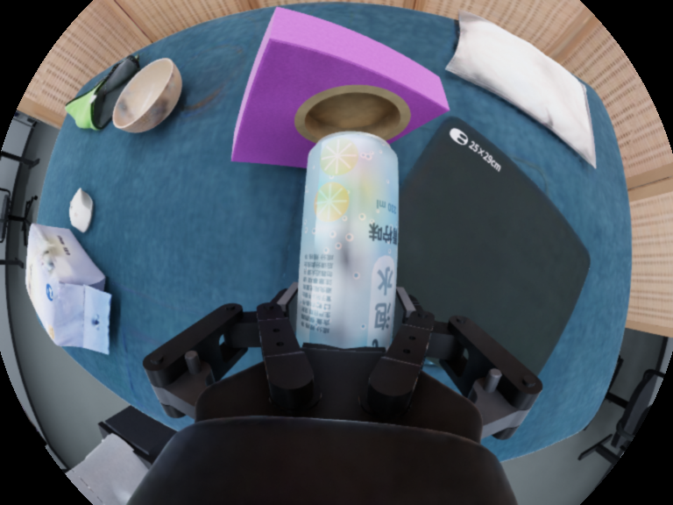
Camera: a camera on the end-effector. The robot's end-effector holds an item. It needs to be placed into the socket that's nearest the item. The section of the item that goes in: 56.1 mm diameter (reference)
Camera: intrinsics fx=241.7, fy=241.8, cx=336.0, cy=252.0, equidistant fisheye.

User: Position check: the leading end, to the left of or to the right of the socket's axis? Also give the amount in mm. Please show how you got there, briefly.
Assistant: Leading end at [353, 150], socket at [352, 122]
Gap along the axis ≈ 19.0 mm
Pushed straight in, it lands at [351, 125]
Its miss has a component of 1.8 px left
Scale that way ≈ 1.54 px/mm
Offset = 1.8 / 1.54 = 1.2 mm
Answer: 1.2 mm left

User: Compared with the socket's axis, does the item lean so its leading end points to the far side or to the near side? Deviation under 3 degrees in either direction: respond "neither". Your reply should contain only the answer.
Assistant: neither

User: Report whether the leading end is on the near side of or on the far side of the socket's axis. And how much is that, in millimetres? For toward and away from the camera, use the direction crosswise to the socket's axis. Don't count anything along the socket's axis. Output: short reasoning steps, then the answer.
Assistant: Leading end at [353, 150], socket at [352, 122]
Gap along the axis ≈ 19.0 mm
Pushed straight in, it lands at [351, 125]
Its miss has a component of 3.6 px to the far side
Scale that way ≈ 0.8 px/mm
Offset = 3.6 / 0.8 = 4.5 mm
Answer: 4.5 mm to the far side

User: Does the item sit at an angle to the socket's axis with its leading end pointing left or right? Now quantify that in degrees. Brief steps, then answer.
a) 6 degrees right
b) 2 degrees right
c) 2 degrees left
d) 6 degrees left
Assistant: Leading end at [353, 150]
50 mm back along its center line: [349, 228]
If it were straight, that would be at [358, 228]
The difference has a component of 8.8 px left
At about 1.71 px/mm, that's 8.8 / 1.71 = 5.1 mm
Its rear end leans asin(5.1 / 50) = 6° that way, so its leading end points right
Answer: a

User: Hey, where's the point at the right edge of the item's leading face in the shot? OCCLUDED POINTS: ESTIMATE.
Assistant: [392, 152]

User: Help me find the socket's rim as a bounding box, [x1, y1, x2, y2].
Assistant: [304, 92, 400, 143]

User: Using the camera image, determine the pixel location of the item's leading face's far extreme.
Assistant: [354, 166]

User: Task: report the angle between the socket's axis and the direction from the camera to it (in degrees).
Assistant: 57
